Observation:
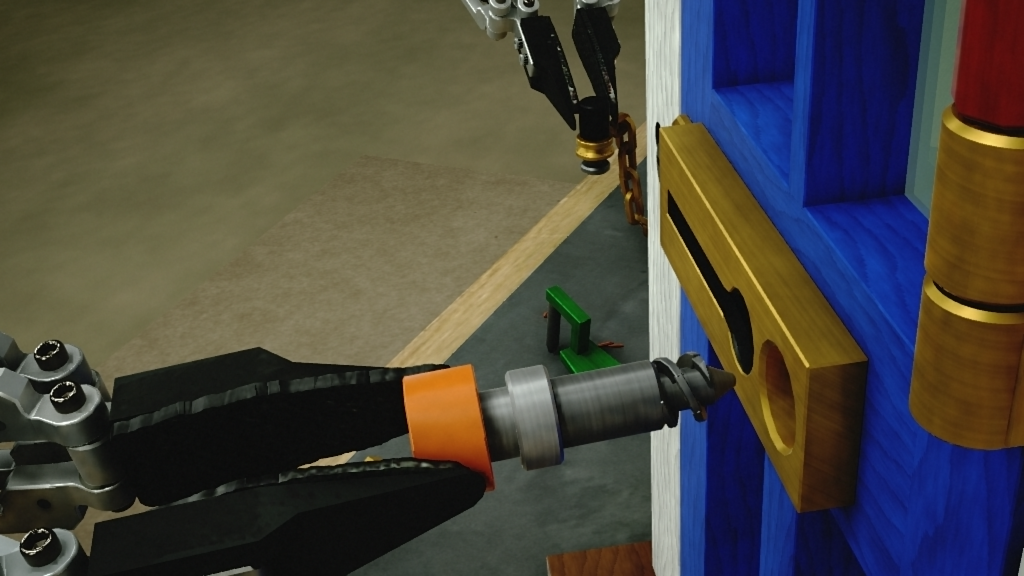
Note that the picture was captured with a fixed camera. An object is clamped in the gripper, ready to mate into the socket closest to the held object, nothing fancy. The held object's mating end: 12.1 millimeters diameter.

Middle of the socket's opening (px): (778, 396)
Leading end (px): (735, 379)
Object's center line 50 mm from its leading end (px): (444, 434)
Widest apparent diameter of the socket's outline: 105 px
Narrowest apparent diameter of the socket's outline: 30 px
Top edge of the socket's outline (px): (770, 344)
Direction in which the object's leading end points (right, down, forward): [0.98, -0.18, 0.05]
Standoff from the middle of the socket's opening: 6.9 mm
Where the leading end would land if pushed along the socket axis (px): (774, 373)
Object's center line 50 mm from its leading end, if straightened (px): (442, 419)

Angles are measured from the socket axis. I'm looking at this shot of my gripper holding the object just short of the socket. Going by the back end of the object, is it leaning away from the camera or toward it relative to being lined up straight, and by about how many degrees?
Away from the camera, 2°

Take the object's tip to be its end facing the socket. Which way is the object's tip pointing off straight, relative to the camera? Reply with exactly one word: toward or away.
toward

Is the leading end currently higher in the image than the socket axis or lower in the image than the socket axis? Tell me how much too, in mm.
Higher, 3.9 mm

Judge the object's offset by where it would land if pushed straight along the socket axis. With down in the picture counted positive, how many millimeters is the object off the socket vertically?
-3.9 mm

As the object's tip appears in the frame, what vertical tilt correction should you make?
Tip tilted down
